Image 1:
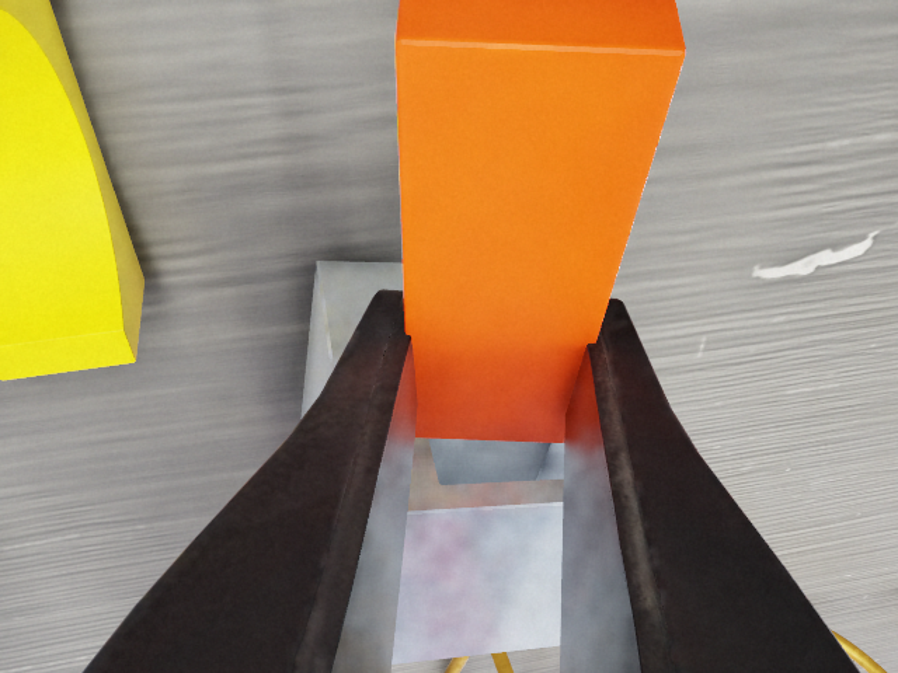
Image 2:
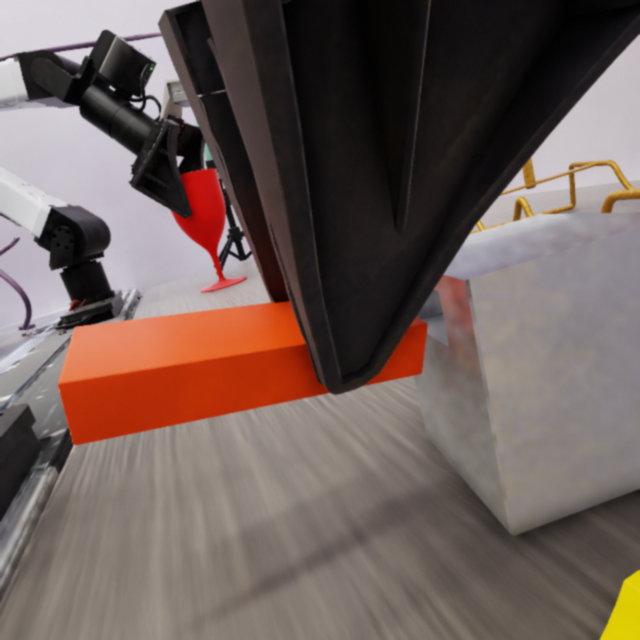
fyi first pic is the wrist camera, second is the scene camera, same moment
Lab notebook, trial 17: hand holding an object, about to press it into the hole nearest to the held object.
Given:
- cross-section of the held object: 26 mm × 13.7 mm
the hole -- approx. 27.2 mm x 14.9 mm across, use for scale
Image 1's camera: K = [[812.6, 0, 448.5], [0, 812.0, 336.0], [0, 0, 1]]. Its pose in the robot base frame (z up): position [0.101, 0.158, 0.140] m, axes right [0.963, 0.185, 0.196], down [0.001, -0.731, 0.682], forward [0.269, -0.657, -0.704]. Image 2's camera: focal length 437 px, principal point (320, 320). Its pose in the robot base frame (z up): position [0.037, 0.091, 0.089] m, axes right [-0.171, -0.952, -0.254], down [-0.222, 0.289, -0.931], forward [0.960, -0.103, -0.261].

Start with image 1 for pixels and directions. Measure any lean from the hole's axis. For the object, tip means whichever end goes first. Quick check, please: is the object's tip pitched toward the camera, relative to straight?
No
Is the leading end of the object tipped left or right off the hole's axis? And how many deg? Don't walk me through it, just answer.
Right, 5°
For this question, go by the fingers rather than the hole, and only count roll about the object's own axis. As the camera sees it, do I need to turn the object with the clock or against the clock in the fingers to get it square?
with
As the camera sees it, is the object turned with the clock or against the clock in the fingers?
against
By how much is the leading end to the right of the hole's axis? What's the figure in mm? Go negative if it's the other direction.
-5.4
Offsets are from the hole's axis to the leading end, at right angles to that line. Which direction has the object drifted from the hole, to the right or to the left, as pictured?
It has drifted to the left.
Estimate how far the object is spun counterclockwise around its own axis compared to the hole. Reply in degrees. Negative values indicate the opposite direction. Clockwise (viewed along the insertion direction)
-12
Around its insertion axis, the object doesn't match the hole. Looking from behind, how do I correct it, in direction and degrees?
Counter-clockwise by 12°
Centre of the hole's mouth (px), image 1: (505, 447)
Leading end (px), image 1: (486, 405)
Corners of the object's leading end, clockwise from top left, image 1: (412, 368), (561, 374), (565, 444), (408, 438)
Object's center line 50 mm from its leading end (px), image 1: (513, 199)
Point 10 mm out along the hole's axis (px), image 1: (518, 409)
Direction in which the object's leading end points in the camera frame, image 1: [-0.02, 0.56, 0.83]
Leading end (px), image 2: (397, 328)
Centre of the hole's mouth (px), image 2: (422, 309)
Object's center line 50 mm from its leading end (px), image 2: (204, 359)
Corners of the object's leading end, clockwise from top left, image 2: (376, 288), (429, 323), (422, 374), (373, 332)
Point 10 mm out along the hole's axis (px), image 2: (388, 319)
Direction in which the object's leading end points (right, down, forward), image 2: [0.93, -0.13, 0.34]
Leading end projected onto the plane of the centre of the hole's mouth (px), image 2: (431, 318)
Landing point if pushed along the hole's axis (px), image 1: (475, 442)
